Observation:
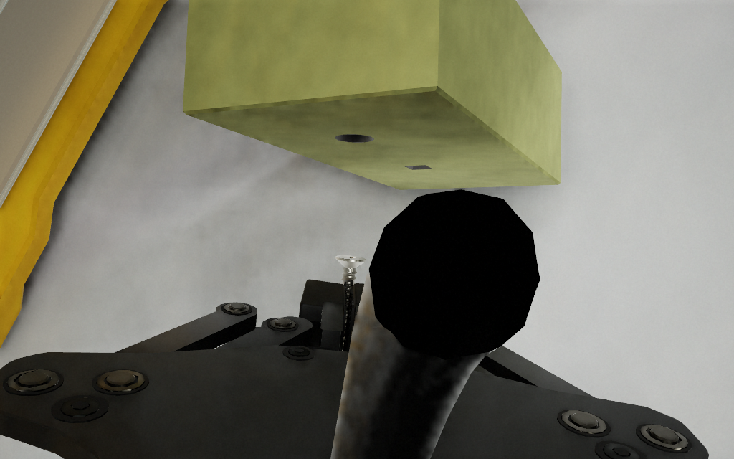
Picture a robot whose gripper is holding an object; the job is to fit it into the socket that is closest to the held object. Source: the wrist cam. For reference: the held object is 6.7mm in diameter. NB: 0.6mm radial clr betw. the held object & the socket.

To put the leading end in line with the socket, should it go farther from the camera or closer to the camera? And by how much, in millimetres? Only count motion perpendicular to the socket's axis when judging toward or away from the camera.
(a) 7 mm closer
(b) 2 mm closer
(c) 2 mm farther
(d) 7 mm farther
b

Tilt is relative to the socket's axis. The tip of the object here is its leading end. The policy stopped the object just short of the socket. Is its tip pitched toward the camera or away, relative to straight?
Its tip is pitched toward the camera.

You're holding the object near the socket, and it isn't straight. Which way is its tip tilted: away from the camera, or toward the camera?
toward

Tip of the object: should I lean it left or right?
Left.

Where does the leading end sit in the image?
(350, 257)

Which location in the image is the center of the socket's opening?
(354, 138)

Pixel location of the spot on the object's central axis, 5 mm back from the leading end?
(348, 279)

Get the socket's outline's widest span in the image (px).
36 px

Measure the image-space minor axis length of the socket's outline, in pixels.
7 px

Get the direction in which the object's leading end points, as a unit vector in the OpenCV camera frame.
[0.10, -0.99, -0.09]

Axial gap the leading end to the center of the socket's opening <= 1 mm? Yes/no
No

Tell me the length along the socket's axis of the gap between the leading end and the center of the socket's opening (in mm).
26 mm

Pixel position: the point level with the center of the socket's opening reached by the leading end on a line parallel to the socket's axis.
(354, 140)
